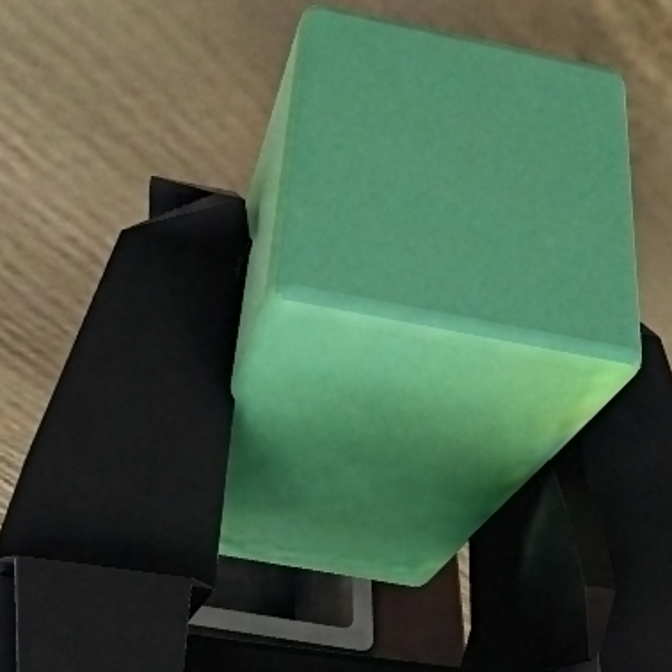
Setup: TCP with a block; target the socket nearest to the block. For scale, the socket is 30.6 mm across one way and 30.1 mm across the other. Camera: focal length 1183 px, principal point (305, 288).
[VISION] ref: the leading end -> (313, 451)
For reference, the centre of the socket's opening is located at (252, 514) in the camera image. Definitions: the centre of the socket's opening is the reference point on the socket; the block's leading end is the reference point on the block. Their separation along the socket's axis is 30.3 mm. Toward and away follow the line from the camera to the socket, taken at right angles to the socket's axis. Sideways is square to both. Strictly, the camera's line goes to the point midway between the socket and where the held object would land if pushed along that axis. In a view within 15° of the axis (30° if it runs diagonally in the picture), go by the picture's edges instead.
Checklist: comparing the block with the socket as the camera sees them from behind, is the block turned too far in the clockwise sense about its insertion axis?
Yes
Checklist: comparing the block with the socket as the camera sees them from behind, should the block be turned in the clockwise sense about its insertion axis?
No
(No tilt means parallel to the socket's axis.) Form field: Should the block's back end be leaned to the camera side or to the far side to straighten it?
The back end should be leaned 13° to the far side.
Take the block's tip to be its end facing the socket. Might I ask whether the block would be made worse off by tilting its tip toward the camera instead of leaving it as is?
No
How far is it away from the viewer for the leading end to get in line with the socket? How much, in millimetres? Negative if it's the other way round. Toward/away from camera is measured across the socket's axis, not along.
8.8
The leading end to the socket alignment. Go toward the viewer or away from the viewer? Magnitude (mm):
8.8 mm away
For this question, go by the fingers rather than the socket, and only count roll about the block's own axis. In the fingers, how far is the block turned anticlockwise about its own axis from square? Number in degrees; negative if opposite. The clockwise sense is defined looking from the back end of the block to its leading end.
-1
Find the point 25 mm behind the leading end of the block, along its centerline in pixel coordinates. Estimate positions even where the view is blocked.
(365, 358)
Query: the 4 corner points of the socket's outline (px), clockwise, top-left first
(158, 408), (350, 445), (353, 629), (136, 595)
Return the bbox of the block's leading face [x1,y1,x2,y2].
[174, 321, 433, 591]
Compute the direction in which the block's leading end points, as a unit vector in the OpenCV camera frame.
[-0.21, 0.49, 0.84]
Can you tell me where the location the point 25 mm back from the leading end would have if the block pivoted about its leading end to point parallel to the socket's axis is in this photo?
(385, 319)
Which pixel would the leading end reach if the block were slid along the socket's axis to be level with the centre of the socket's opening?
(246, 572)
